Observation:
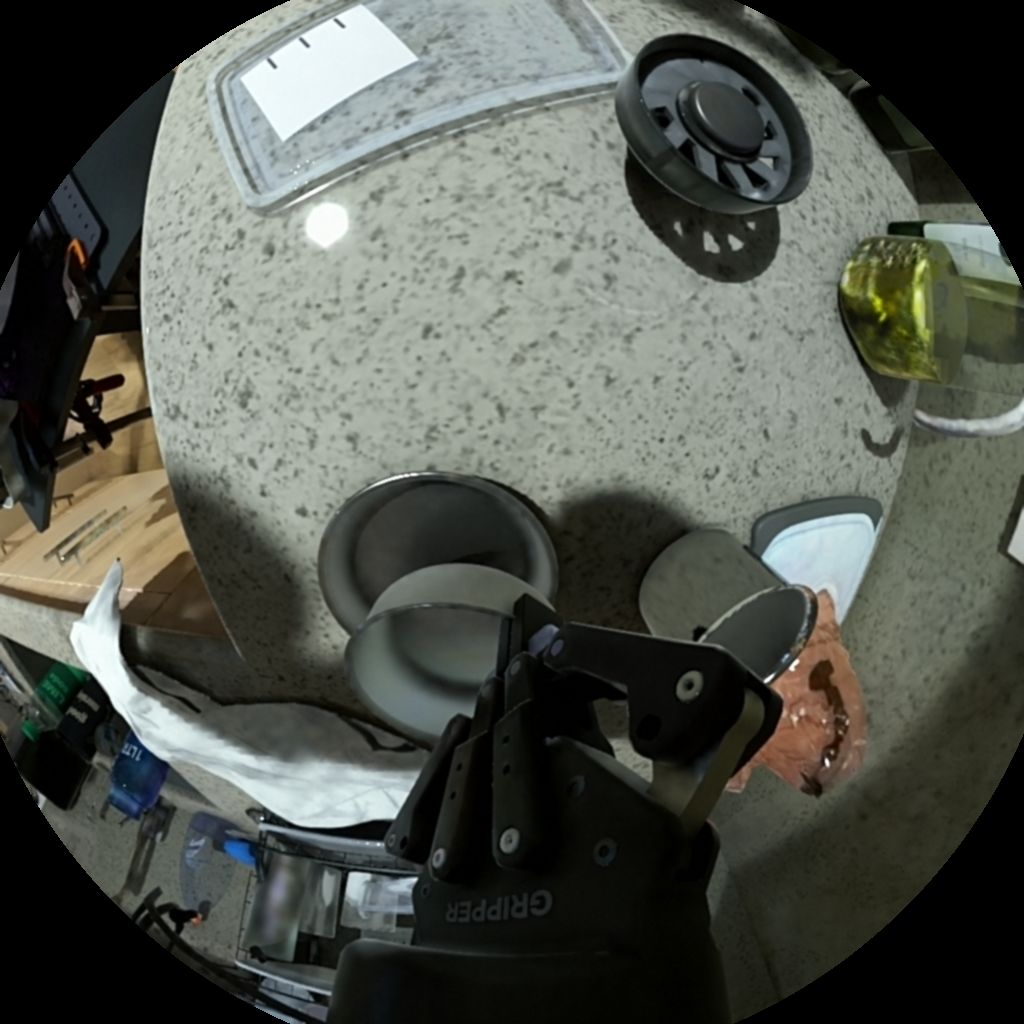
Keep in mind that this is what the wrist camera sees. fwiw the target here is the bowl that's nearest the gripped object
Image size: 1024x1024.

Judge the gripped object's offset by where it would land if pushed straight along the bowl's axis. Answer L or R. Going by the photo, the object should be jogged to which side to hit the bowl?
L
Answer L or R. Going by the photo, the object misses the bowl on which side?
R
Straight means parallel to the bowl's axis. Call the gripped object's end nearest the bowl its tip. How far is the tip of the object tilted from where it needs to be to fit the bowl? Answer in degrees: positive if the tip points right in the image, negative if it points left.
+7°
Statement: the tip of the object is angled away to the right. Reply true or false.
true
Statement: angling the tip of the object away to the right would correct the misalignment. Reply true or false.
false
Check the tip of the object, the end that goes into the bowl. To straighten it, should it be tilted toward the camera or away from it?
Away from it
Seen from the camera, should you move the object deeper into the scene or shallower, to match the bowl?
Shallower
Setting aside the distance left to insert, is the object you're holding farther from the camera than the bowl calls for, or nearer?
Farther
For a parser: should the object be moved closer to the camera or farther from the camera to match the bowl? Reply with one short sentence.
It should be moved closer to the camera.
